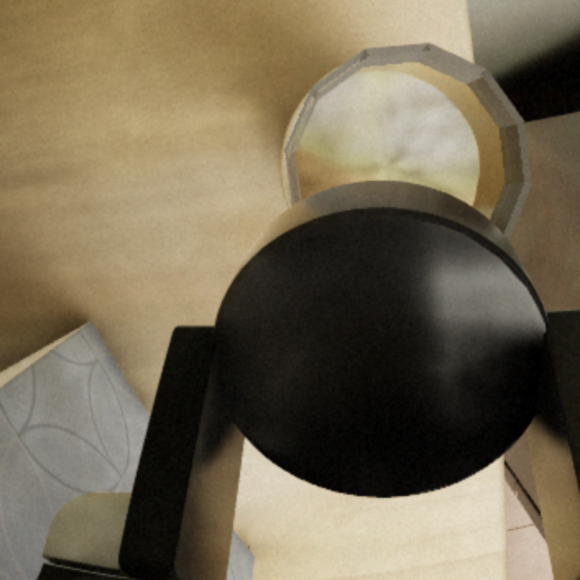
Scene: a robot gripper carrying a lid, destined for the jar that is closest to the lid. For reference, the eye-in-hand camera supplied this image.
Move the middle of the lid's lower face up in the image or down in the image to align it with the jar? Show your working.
Leading end at [382, 329], jar at [412, 167]
Gap along the axis ≈ 6.8 mm
Pushed straight on, it lands at [377, 318]
Its miss has a component of 151.3 px down in the image
Scale that way ≈ 5.9 px/mm
Offset = 151.3 / 5.9 = 25.6 mm
=> up
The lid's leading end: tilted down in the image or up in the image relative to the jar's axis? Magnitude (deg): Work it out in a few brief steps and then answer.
Leading end at [382, 329]
10 mm back along its center line: [382, 361]
If it were straight, that would be at [390, 347]
The difference has a component of 13.9 px down in the image
At about 6.56 px/mm, that's 13.9 / 6.56 = 2.1 mm
Its rear end leans asin(2.1 / 10) = 12° that way, so its leading end points up in the image
=> up, 12 deg
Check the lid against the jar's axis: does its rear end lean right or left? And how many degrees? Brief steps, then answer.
Leading end at [382, 329]
10 mm back along its center line: [382, 361]
If it were straight, that would be at [390, 347]
The difference has a component of 8.3 px left
At about 6.93 px/mm, that's 8.3 / 6.93 = 1.2 mm
Its rear end leans asin(1.2 / 10) = 7° that way, so its leading end points right
=> left, 7 deg
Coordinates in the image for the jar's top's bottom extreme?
[412, 292]
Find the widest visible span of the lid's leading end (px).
301 px
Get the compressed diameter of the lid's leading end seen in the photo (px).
266 px
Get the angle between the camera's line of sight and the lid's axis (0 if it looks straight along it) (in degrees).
28 deg
